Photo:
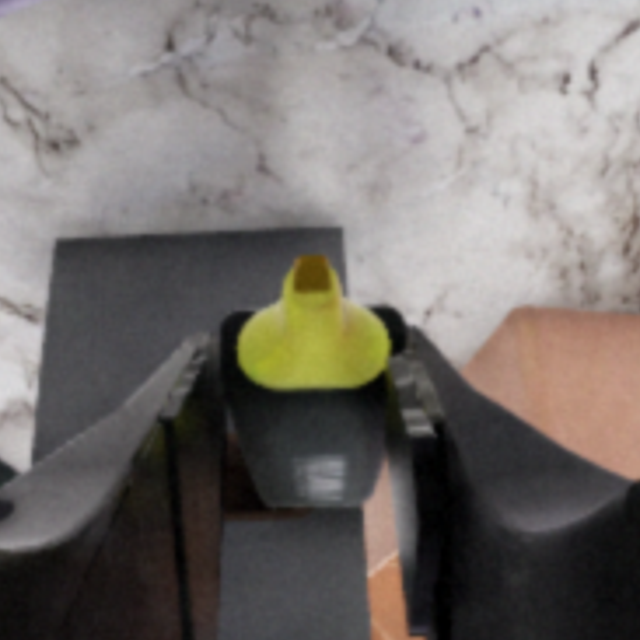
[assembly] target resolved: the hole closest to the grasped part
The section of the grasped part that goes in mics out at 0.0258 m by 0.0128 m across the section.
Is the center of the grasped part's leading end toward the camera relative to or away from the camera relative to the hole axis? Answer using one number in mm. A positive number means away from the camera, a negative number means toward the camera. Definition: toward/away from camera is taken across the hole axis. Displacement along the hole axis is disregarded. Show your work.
Leading end at [316, 481], hole at [232, 476]
Gap along the axis ≈ 0.3 mm
Pushed straight in, it lands at [316, 482]
Its miss has a component of 18.4 px toward the camera
Scale that way ≈ 4.23 px/mm
Offset = 18.4 / 4.23 = 4.3 mm
Final answer: -4.3
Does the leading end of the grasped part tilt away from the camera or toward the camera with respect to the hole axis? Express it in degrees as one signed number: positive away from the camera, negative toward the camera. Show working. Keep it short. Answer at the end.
If it were straight, the grasped part would be seen about 19° from end-on
It's seen about 15° from end-on
Its tail end leans 19 - 15 = 4° toward the camera, so its leading end points away from the camera
Final answer: 4
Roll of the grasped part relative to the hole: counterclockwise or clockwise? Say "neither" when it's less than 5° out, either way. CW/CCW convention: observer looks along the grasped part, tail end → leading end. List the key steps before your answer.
Across its leading end, its midline runs from [261, 483] to [371, 479]
Matched to the hole, that would run from [261, 483] to [371, 479]
So it's rolled about 0°
Final answer: neither
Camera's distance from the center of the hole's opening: 20.2 cm
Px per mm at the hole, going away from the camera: 4.2
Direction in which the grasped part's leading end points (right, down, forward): [-0.01, 0.46, 0.89]
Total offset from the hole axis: 18.6 mm
